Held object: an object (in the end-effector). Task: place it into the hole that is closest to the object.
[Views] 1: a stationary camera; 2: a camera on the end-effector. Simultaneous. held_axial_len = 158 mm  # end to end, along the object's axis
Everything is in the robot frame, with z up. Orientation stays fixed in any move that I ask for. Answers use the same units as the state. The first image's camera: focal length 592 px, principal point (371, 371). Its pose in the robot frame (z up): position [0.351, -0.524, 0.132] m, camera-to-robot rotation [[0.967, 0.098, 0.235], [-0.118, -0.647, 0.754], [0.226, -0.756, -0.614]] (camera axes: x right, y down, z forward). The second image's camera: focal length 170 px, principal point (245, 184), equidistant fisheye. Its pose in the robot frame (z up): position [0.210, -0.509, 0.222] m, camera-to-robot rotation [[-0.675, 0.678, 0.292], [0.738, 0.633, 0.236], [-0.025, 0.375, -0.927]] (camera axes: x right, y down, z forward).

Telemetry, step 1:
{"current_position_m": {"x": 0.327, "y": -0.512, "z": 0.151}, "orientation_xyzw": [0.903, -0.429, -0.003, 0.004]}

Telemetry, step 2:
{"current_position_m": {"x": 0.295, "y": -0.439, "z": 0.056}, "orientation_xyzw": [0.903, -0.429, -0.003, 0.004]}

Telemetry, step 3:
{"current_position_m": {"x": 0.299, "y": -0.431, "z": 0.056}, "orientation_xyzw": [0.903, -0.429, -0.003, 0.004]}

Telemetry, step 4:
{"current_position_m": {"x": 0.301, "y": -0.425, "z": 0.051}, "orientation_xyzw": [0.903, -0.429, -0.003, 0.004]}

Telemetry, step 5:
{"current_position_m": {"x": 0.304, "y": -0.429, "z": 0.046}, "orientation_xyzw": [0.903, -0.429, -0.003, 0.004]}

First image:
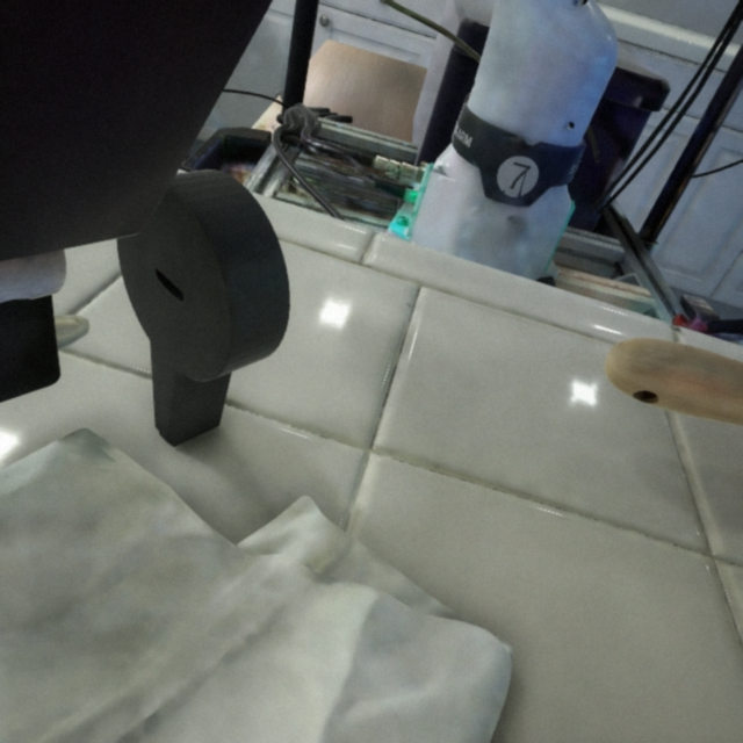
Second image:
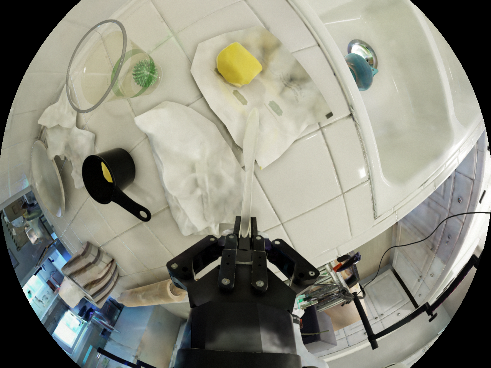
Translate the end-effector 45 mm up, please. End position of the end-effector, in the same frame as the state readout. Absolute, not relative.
{"x": 0.304, "y": -0.429, "z": 0.091}
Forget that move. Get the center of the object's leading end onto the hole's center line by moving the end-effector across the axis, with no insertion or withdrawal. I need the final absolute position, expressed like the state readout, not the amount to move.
{"x": 0.304, "y": -0.429, "z": 0.050}
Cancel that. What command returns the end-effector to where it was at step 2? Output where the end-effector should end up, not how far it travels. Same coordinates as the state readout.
{"x": 0.295, "y": -0.439, "z": 0.056}
